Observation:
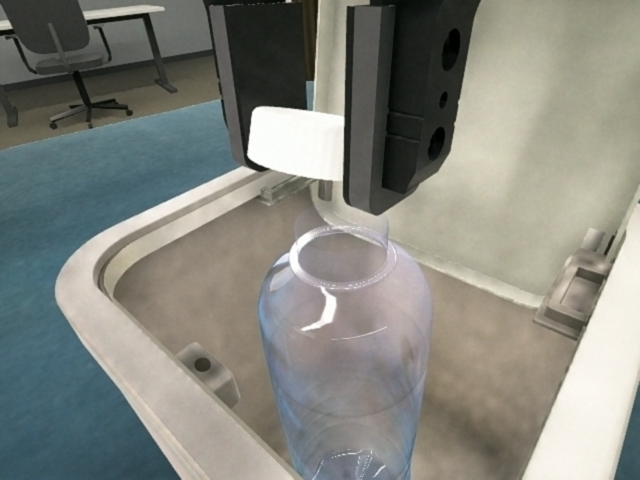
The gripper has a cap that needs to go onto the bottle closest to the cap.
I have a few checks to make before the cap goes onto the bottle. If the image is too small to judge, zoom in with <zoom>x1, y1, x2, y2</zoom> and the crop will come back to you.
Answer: <zoom>160, 30, 500, 370</zoom>
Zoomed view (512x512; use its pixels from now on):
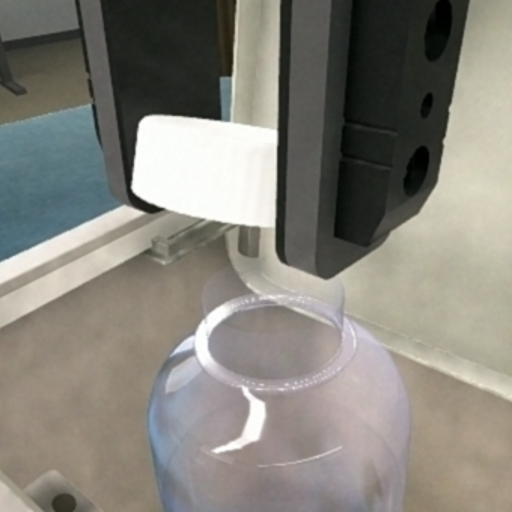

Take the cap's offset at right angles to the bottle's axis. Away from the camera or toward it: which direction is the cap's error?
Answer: Toward the camera.

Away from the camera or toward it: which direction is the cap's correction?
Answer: Away from the camera.

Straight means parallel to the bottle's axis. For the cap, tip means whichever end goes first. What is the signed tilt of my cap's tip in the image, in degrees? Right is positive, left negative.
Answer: -13°

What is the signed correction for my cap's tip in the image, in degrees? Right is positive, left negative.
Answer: 13°

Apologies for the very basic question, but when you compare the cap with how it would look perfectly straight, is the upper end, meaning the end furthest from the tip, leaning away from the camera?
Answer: Yes

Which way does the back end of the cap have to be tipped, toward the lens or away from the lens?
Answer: Toward the lens

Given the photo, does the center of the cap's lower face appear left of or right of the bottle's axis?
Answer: left

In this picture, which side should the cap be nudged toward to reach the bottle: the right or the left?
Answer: It should be nudged toward the right.
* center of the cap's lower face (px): (232,202)
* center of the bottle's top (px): (274,334)
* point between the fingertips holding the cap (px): (245,182)
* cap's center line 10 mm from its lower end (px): (241,137)
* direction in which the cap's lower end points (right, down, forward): [-0.15, 0.92, 0.36]
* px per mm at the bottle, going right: 5.3
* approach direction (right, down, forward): [0.07, 0.81, 0.58]
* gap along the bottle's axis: 28 mm
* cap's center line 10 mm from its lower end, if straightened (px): (227,139)
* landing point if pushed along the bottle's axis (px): (243,341)
